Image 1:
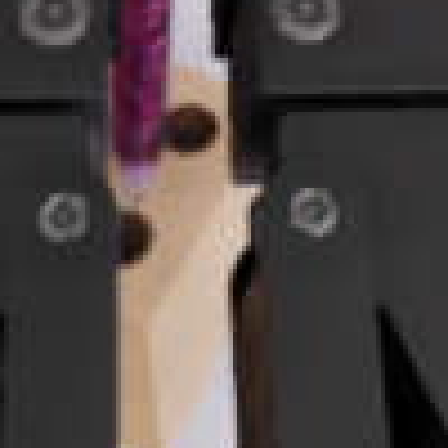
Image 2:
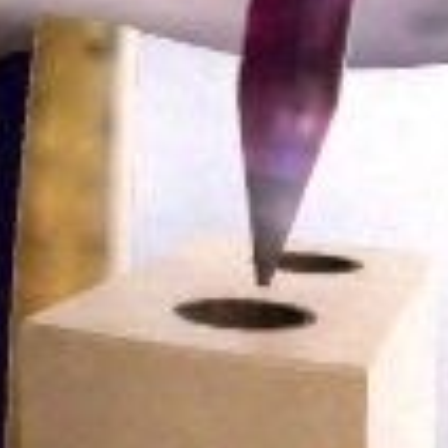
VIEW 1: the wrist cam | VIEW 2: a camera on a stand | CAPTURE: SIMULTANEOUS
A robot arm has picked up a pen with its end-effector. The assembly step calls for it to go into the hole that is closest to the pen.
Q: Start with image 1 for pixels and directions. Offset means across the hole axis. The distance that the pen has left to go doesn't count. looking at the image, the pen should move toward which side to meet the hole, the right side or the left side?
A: the left side
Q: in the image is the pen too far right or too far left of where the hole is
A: too far right
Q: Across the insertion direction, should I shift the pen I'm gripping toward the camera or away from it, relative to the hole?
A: I should shift it toward the camera.
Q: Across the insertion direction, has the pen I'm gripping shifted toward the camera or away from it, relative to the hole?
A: It has shifted away from the camera.
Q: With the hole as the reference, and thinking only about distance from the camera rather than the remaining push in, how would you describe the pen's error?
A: Further from the camera than the target
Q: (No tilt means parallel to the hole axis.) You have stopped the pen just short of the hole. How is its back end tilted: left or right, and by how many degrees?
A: Right, 5°
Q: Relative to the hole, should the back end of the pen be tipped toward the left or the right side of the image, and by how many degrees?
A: Toward the left side, 5 degrees
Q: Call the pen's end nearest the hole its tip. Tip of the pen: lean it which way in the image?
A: Right
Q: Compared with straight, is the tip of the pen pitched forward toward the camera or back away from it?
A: The tip is pitched back away from the camera.
